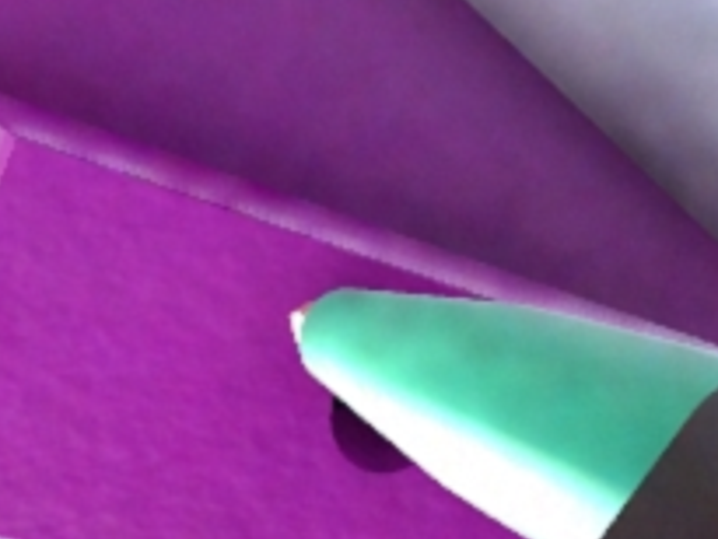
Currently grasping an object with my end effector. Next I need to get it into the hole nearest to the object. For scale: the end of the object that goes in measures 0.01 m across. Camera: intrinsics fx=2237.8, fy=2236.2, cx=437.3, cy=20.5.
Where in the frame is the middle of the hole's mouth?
[390, 410]
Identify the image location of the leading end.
[296, 317]
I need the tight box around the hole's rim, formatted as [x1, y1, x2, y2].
[330, 347, 449, 473]
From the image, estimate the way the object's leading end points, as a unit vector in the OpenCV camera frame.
[-0.47, -0.06, 0.88]
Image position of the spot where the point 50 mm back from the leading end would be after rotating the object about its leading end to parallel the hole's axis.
[567, 506]
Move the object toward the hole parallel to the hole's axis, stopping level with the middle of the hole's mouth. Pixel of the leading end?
[286, 310]
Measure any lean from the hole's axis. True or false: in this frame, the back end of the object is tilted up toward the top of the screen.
True
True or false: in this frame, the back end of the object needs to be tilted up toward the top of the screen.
False
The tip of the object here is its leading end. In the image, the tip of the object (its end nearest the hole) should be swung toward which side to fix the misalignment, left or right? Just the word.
right
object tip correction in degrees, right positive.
4
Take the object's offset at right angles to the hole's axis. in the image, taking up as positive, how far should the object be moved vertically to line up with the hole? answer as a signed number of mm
-10.4 mm
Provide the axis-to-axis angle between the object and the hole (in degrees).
5°
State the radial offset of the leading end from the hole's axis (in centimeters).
1.43 cm
